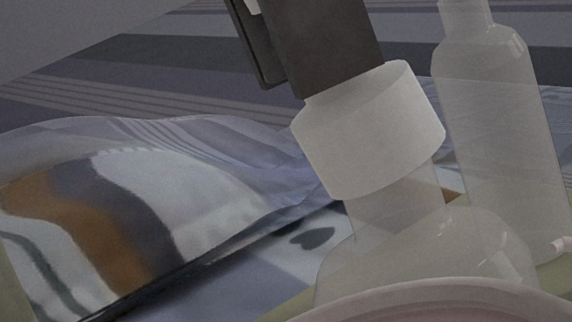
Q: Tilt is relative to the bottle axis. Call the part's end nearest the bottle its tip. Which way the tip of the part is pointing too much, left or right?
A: It points too much to the right.
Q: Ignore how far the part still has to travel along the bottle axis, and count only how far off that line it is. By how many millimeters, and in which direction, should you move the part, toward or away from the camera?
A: 5.9 mm away from the camera
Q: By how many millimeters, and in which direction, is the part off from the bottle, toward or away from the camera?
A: 5.9 mm toward the camera
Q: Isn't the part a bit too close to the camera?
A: Yes
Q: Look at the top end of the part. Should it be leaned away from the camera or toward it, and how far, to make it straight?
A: Toward the camera, 2 degrees
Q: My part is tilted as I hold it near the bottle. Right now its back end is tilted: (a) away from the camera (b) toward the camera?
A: a
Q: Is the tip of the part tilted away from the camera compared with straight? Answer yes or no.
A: no
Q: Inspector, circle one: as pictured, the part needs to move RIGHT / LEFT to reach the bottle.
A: Left
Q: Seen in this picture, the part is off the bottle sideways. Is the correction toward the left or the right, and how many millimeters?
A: Toward the left, 1.0 mm
